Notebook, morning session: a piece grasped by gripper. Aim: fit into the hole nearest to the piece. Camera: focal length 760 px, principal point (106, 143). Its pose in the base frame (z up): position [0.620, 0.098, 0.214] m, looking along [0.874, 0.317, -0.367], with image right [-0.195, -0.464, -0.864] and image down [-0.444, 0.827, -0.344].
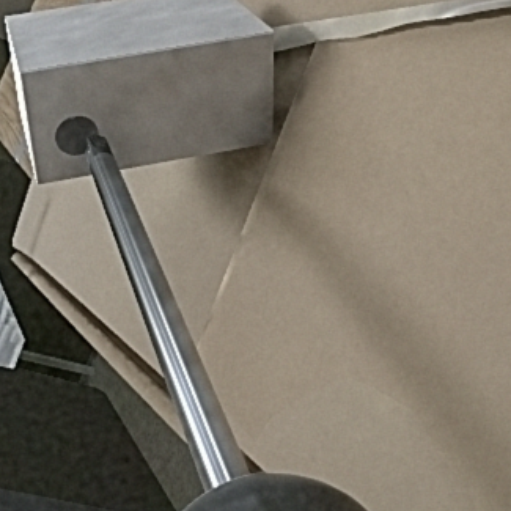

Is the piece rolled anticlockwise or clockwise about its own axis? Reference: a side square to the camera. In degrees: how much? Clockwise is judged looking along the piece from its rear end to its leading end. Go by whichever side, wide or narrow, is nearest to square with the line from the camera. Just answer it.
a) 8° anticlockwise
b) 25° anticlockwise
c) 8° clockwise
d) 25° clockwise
d

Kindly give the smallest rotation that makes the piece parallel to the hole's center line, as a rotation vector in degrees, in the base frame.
[0, 0, 0]

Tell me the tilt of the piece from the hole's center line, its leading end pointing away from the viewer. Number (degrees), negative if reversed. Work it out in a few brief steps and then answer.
If it were straight, the piece would be seen about 28° from end-on
It's seen about 28° from end-on
Its rear end leans 28 - 28 = 0°
Answer: 0

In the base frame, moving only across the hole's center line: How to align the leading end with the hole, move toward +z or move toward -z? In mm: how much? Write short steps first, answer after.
Move to the right ≈ -3.2 mm, along [0.00, -0.72, -0.69]
Move away from the viewer ≈ -0.1 mm, along [0.00, 0.69, -0.72]
z: -3.2 × -0.69 + -0.1 × -0.72 = 2.3 mm
Answer: +z, 2.3 mm

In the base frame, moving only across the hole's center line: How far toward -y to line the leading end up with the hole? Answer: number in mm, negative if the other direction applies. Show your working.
Move to the right ≈ -3.2 mm, along [0.00, -0.72, -0.69]
Move away from the viewer ≈ -0.1 mm, along [0.00, 0.69, -0.72]
y: -3.2 × -0.72 + -0.1 × 0.69 = 2.2 mm
Answer: -2.2

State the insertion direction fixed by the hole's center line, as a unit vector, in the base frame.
[1.00, 0.00, 0.00]
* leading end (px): (91, 136)
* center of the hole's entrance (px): (76, 135)
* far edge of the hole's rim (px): (83, 153)
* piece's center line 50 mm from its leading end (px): (139, 259)
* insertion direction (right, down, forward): [-0.19, -0.44, 0.87]
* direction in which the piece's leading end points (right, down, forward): [-0.19, -0.44, 0.88]
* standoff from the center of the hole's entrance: 3.0 mm
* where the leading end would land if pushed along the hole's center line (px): (89, 131)
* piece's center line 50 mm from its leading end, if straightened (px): (141, 259)
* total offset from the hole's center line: 3.2 mm
